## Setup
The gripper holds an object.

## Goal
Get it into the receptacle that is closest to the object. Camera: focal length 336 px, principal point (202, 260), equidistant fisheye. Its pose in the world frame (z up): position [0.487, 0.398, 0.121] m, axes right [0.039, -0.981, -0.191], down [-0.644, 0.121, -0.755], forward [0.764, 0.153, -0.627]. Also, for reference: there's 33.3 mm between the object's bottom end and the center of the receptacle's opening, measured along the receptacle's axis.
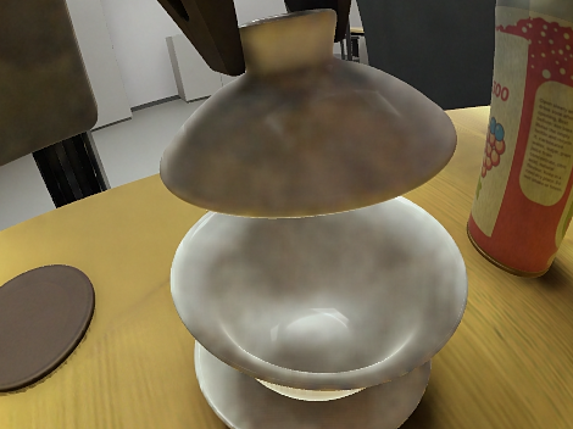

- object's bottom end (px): (304, 129)
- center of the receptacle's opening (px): (320, 249)
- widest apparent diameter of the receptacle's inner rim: 279 px
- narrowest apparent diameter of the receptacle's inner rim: 194 px
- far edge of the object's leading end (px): (302, 89)
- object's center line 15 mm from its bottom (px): (292, 72)
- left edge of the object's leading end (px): (170, 151)
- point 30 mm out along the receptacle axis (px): (320, 151)
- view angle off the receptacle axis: 51°
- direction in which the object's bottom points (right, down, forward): [0.31, 0.71, 0.63]
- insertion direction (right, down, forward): [0.19, 0.76, 0.63]
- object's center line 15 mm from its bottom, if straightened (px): (299, 71)
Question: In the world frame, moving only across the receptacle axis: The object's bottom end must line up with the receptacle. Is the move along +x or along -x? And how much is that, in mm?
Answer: 6.9 mm -x
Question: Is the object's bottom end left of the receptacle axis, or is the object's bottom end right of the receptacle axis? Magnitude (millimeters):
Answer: 3.8 mm left
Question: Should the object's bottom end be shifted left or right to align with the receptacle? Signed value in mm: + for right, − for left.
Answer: 3.8
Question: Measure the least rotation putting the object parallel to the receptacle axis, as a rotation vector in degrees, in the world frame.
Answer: [7, 2, 0]
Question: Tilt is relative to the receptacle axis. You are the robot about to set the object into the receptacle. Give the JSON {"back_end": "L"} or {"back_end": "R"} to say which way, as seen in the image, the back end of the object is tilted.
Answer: {"back_end": "L"}
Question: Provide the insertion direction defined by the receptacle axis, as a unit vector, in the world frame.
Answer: [0.00, 0.00, -1.00]
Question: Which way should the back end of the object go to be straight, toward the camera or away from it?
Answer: Away from the camera, by 4°.
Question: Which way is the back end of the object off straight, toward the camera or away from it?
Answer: Toward the camera, by 4°.
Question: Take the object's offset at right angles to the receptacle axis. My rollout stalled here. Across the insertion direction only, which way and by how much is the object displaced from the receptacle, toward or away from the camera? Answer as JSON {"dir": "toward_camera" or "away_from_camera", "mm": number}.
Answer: {"dir": "away_from_camera", "mm": 6.2}
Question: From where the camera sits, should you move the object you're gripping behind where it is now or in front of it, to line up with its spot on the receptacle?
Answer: In front
